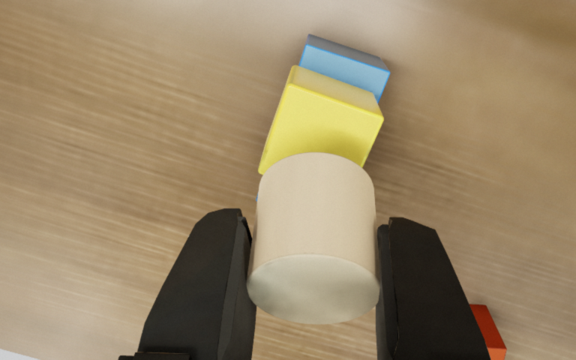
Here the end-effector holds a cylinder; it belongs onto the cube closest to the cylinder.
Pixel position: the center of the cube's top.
(318, 146)
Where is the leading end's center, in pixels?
(316, 192)
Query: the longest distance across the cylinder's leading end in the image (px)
115
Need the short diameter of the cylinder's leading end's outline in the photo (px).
75
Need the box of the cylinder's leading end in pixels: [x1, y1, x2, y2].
[259, 151, 373, 226]
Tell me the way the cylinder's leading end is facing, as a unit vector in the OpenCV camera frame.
[0.07, -0.73, 0.68]
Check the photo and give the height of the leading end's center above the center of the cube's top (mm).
17
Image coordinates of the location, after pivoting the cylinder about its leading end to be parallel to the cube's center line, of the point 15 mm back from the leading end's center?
(315, 219)
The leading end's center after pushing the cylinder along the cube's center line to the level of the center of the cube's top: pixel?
(316, 167)
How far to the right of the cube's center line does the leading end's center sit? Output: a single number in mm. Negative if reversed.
-1
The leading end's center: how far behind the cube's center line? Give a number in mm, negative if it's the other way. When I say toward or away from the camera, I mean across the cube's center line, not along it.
7
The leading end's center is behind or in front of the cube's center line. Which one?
Behind
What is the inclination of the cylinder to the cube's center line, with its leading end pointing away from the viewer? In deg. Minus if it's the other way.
-23.2
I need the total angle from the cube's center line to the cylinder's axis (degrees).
23.2
